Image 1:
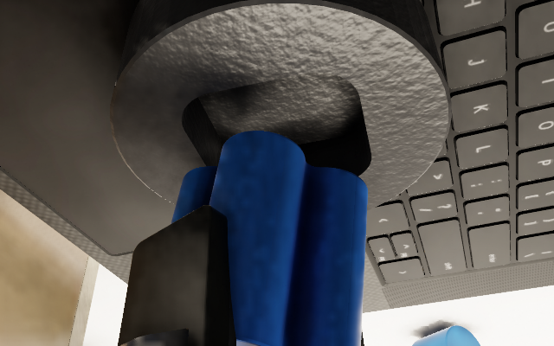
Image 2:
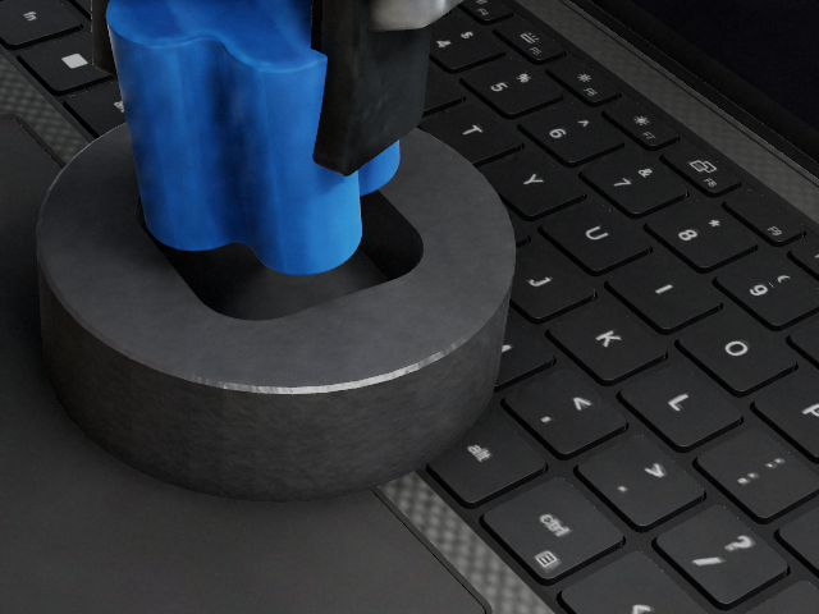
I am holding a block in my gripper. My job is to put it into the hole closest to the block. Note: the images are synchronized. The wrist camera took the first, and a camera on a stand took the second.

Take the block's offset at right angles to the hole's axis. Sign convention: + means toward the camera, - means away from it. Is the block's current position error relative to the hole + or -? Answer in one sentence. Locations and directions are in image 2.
The error is +.
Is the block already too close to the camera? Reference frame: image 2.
Yes
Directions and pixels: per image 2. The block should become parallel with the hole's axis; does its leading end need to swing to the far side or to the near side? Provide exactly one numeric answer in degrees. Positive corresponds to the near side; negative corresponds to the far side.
6
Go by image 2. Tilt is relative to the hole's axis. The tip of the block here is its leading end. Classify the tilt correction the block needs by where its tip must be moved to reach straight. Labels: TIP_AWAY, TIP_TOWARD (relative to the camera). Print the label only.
TIP_TOWARD
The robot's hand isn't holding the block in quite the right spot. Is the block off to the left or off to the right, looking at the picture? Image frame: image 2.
It's off to the left.
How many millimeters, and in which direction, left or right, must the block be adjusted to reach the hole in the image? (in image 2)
1 mm, right
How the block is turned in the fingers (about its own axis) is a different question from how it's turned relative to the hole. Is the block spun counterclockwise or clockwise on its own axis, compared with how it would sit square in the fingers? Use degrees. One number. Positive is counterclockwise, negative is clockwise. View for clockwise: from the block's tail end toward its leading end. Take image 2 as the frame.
14
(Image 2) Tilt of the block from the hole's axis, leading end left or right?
right
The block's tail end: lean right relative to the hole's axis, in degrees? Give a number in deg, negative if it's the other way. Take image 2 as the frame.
-7
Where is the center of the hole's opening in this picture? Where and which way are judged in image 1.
(280, 142)
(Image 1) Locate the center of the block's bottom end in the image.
(273, 187)
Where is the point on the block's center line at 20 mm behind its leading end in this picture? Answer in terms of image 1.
(260, 267)
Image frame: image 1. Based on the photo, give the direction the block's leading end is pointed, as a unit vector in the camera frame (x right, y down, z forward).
[0.12, -0.83, 0.54]
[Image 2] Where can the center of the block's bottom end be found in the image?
(274, 186)
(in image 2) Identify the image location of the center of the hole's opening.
(278, 227)
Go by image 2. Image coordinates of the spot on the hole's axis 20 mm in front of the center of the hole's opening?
(283, 128)
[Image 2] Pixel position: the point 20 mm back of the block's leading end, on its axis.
(263, 91)
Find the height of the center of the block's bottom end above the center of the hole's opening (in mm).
11 mm
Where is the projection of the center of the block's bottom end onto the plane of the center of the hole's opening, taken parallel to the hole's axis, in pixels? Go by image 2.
(271, 239)
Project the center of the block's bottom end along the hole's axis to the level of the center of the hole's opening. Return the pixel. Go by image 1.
(272, 151)
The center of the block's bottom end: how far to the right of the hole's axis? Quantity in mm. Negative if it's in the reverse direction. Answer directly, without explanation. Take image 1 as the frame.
-2
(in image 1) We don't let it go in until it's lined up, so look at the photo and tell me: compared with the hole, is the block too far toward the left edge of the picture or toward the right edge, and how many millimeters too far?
Toward the left edge, 2 mm
